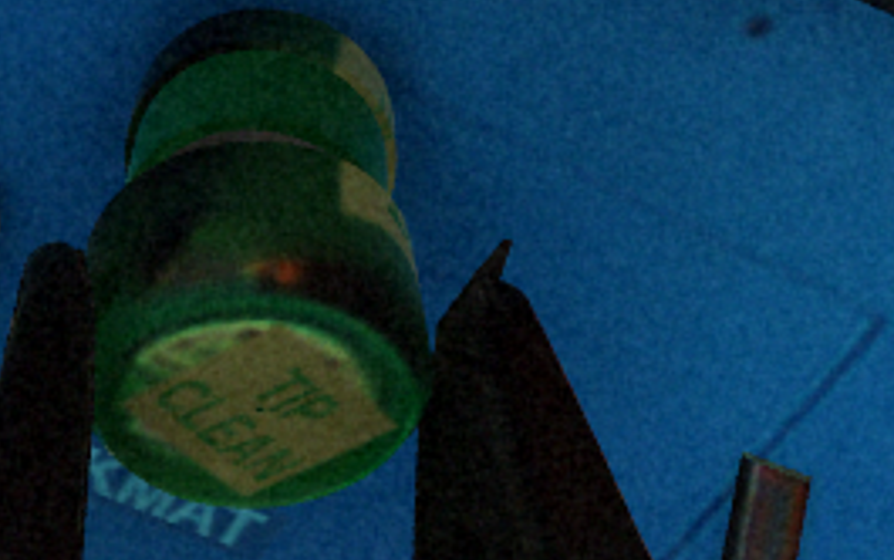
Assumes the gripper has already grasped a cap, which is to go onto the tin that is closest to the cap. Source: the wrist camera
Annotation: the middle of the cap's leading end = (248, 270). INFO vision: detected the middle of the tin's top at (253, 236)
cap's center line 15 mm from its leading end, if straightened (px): (238, 371)
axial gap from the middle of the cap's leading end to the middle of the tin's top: 9 mm
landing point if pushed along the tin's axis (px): (253, 218)
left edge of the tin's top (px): (116, 223)
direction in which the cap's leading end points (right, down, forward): [-0.05, -0.70, 0.71]
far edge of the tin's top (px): (242, 345)
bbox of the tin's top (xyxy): [117, 117, 388, 345]
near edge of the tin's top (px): (264, 115)

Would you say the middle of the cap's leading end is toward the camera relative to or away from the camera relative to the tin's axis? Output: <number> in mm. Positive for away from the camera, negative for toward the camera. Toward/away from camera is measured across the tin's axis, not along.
-2

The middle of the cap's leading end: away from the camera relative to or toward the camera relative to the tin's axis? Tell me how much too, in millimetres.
toward, 2 mm
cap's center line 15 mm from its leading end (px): (258, 391)

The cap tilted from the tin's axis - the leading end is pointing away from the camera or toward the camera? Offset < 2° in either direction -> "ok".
toward

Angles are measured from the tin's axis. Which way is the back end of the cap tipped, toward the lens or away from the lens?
Away from the lens
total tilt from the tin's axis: 11°
